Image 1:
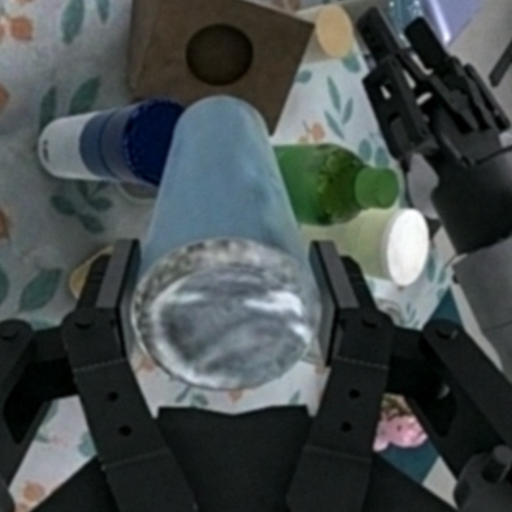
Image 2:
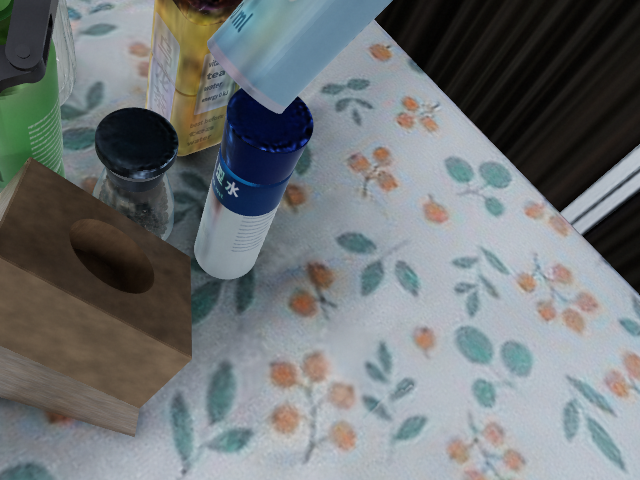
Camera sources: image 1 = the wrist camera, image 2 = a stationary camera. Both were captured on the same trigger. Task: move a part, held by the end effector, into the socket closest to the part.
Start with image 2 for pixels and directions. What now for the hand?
Move the part 1.2 cm right and 1.7 cm toward the camera. Then guide it straight in.
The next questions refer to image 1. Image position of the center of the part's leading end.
[221, 141]
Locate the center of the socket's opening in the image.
[219, 59]
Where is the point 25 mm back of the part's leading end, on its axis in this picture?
[221, 159]
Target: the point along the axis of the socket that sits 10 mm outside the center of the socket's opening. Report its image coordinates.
[219, 62]
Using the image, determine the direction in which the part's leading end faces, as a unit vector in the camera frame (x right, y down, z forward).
[-0.12, -0.41, 0.90]
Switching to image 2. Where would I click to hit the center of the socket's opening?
[113, 255]
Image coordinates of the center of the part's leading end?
[245, 77]
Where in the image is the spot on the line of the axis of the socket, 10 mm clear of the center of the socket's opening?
[124, 243]
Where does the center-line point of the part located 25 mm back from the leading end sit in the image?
[279, 40]
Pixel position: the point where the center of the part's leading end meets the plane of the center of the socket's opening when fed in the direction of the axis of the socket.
[107, 230]
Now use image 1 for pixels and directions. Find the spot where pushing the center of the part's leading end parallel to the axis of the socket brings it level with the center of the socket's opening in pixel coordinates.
[219, 86]
